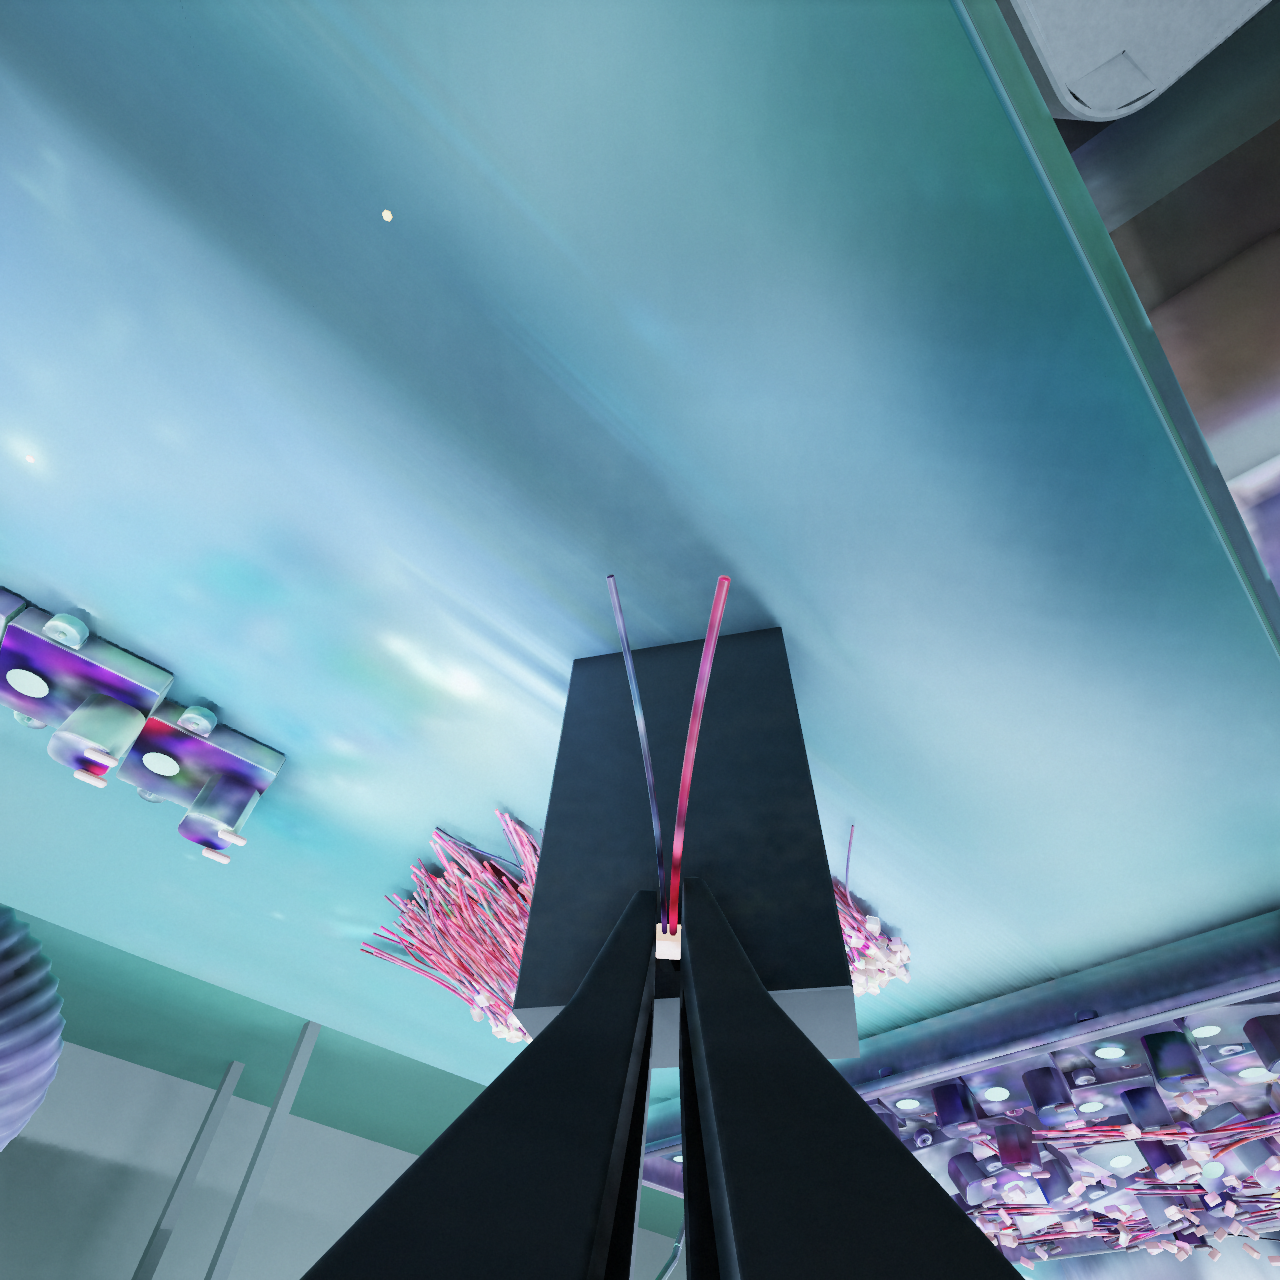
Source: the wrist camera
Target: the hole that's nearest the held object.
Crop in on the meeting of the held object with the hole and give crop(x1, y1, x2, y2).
crop(570, 810, 760, 1000)
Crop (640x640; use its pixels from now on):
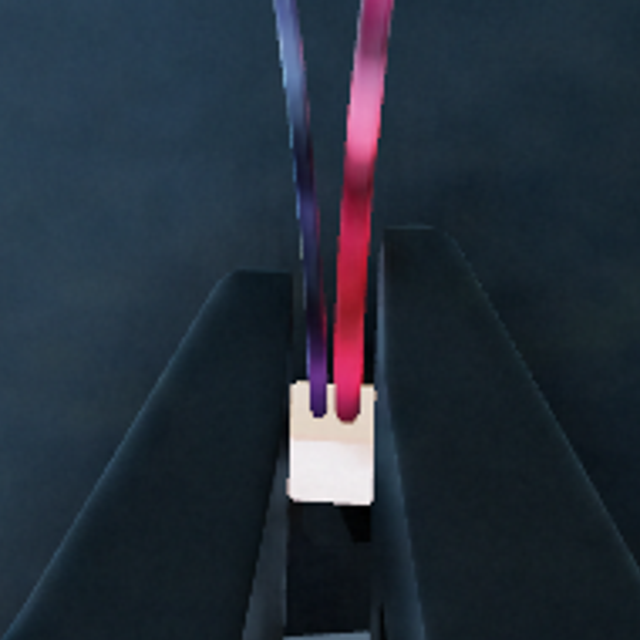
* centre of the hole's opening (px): [386, 469]
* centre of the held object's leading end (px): [333, 474]
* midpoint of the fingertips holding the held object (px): [334, 352]
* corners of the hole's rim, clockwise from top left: [304, 407], [468, 393], [474, 534], [302, 547]
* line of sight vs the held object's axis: 28°
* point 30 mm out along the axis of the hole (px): [248, 105]
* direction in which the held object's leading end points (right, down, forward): [0.02, 0.79, 0.61]
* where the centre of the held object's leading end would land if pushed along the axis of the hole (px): [337, 485]
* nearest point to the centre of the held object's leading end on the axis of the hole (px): [382, 458]

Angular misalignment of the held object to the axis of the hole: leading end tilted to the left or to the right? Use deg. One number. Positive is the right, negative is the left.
-12

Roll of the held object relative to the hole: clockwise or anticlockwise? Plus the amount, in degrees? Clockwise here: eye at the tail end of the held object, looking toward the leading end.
3° clockwise
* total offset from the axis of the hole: 2.5 mm
